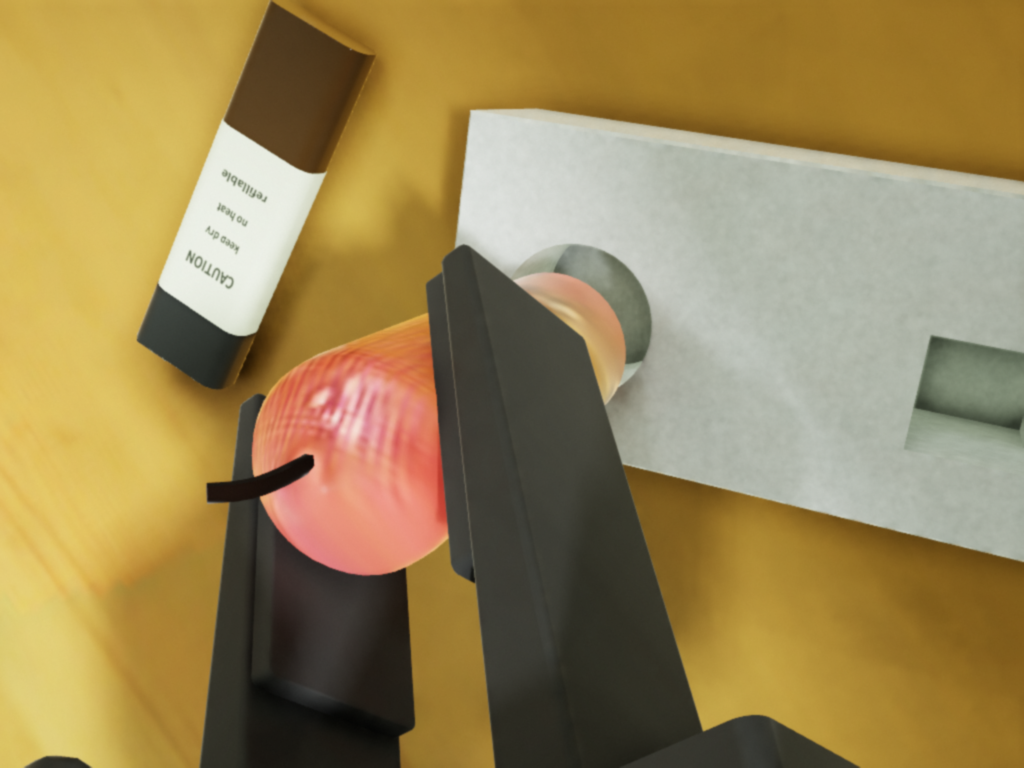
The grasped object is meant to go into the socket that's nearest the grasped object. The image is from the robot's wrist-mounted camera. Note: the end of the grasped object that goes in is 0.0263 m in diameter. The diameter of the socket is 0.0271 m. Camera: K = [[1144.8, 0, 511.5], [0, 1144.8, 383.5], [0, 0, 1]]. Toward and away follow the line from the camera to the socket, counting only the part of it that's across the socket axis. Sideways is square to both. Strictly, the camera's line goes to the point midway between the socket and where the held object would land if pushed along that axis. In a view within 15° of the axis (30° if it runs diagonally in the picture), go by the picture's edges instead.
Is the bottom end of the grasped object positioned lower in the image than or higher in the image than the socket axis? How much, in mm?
lower, 1.9 mm
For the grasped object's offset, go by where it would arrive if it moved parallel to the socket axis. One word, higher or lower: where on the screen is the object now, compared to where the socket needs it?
lower
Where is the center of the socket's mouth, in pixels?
[574, 321]
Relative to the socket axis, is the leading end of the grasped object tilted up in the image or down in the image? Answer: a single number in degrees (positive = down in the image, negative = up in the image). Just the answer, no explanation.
1
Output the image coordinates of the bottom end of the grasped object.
[552, 348]
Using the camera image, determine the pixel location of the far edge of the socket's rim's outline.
[512, 359]
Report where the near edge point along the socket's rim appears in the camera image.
[639, 281]
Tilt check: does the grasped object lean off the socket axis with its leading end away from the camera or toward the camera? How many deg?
0°
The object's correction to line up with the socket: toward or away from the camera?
Toward
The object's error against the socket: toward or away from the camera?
Away
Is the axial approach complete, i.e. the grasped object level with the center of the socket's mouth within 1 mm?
no
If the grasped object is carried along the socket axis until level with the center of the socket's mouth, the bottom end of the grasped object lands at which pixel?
[563, 341]
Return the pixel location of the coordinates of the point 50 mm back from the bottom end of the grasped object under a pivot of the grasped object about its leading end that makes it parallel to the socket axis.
[429, 426]
